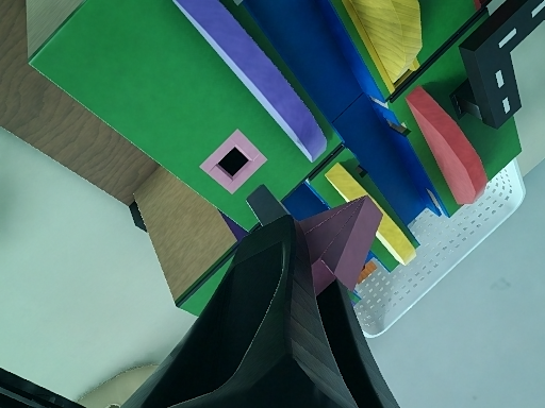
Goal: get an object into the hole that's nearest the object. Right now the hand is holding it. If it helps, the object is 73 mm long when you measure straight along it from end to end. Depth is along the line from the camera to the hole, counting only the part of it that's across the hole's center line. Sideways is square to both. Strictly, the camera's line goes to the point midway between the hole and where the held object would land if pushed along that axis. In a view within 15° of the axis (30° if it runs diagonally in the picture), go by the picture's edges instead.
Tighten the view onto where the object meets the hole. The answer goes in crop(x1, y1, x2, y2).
crop(170, 90, 310, 230)
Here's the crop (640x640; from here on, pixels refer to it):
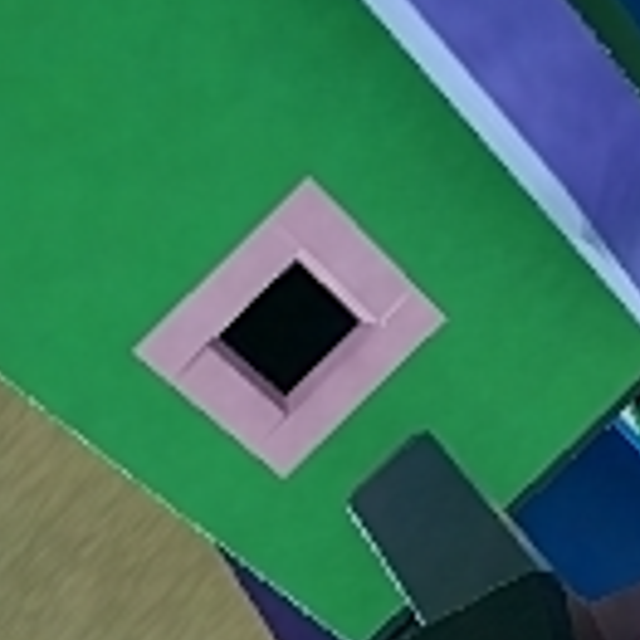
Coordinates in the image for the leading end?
(409,486)
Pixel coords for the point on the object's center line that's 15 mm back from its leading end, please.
(456,550)
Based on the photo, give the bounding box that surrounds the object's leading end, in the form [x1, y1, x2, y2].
[346, 425, 471, 546]
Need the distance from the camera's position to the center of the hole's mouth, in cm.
19.5 cm
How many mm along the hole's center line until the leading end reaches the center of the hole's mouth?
25.7 mm
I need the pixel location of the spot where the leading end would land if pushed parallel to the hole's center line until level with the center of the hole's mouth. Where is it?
(305,357)
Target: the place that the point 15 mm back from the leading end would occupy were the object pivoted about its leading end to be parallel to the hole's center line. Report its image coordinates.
(481,575)
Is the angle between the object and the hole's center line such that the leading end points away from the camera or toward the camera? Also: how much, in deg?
14.2° away
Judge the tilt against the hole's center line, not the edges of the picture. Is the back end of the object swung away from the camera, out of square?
No
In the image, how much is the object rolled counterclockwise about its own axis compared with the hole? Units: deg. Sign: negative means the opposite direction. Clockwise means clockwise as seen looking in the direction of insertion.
-1.4
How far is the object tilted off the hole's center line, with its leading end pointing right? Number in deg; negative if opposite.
+1.1
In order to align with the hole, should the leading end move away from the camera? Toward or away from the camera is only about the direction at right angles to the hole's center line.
No
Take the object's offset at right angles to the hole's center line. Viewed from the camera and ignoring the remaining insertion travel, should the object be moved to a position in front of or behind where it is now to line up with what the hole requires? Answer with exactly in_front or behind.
in_front
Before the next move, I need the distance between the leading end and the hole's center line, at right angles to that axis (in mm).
3.0
